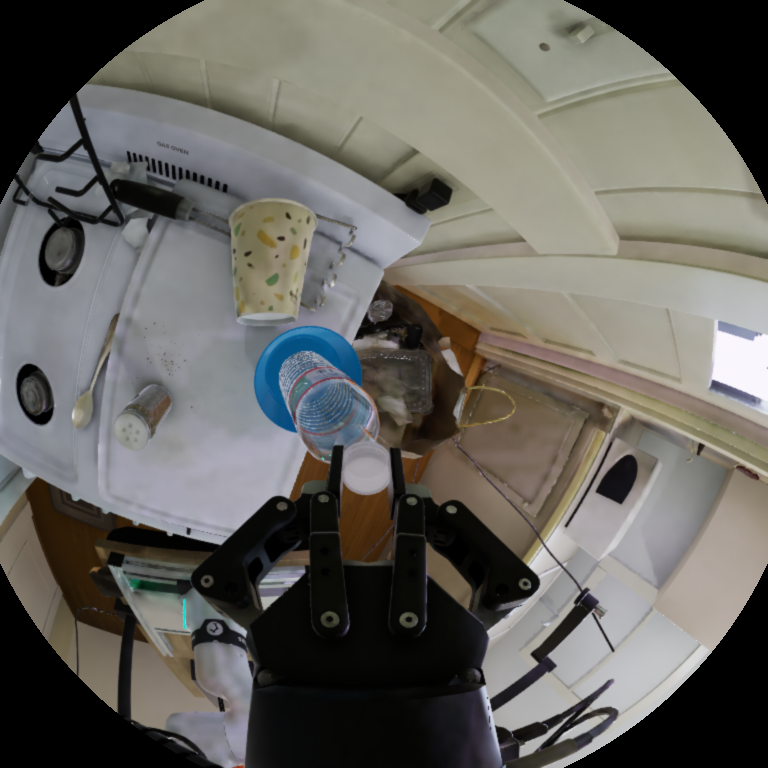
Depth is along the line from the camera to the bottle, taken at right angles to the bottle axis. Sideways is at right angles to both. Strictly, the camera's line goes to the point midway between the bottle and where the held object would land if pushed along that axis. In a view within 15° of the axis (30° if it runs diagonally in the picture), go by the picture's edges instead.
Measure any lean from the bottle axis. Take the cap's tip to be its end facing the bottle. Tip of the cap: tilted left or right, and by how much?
Right by 18°
